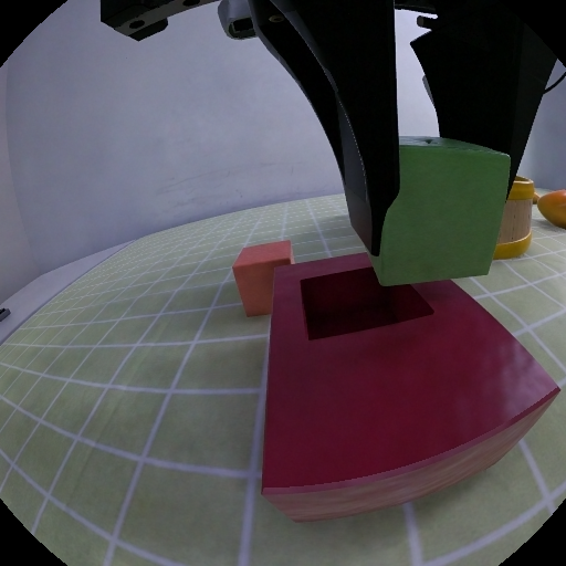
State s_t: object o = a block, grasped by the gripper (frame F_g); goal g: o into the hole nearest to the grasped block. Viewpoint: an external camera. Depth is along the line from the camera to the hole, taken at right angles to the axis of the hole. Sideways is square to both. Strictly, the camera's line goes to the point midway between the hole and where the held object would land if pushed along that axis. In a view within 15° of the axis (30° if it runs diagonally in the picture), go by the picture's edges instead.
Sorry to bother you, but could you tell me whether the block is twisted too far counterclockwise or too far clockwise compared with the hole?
Clockwise

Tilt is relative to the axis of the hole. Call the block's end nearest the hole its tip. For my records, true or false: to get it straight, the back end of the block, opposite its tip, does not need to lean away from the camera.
False

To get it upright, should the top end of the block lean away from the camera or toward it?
away

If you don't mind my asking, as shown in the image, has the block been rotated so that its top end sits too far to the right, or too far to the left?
Its top end sits 4° too far to the right.

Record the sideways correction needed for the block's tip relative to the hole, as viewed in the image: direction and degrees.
Right, 4°

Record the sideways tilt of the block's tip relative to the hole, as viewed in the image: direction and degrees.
Left, 4°

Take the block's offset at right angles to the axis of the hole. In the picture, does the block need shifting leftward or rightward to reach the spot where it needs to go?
It needs shifting leftward.

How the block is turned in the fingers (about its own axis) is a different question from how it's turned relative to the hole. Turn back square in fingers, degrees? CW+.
-7°

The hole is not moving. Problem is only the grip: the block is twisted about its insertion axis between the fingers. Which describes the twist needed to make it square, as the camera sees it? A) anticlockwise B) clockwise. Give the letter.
A

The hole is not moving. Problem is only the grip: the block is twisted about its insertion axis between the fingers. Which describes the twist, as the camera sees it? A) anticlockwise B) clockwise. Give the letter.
B
